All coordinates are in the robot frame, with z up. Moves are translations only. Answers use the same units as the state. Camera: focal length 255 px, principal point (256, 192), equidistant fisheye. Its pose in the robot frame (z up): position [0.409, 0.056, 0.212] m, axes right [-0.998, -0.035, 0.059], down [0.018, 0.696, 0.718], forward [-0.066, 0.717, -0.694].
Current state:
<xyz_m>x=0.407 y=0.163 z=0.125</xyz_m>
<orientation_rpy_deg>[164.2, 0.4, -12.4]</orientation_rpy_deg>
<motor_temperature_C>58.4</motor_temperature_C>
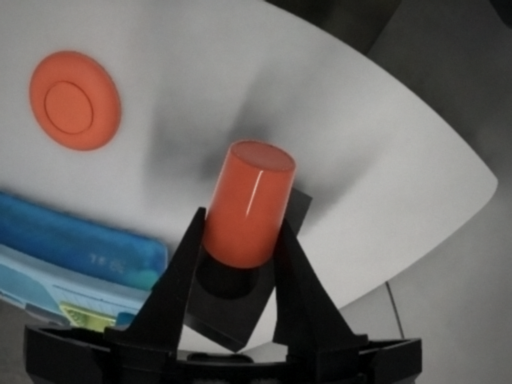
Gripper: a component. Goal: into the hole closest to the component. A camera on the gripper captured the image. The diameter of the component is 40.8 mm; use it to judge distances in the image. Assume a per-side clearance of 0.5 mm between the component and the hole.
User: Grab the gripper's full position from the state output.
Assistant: x=0.407 y=0.163 z=0.125

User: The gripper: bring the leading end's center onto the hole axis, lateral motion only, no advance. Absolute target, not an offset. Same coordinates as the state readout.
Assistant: x=0.408 y=0.163 z=0.130

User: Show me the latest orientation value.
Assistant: [164.2, 0.4, -12.4]
